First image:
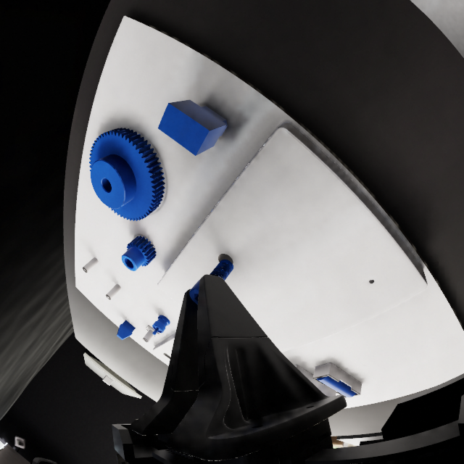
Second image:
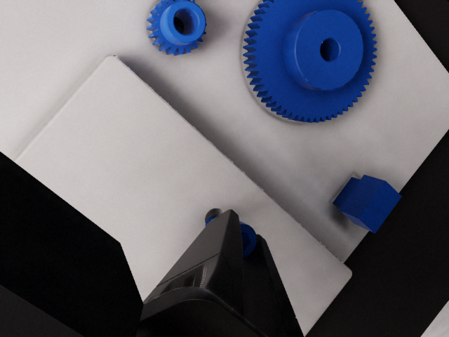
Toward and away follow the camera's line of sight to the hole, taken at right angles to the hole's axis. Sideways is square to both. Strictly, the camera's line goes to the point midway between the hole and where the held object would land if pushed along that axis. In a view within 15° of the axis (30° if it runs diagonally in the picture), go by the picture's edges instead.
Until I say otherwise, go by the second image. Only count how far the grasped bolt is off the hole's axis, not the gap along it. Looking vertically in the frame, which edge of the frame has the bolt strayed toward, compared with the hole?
The bottom edge
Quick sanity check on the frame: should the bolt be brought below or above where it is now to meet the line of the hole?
Above
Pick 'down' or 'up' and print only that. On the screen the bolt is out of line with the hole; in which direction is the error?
down
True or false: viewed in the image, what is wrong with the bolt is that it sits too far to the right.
False
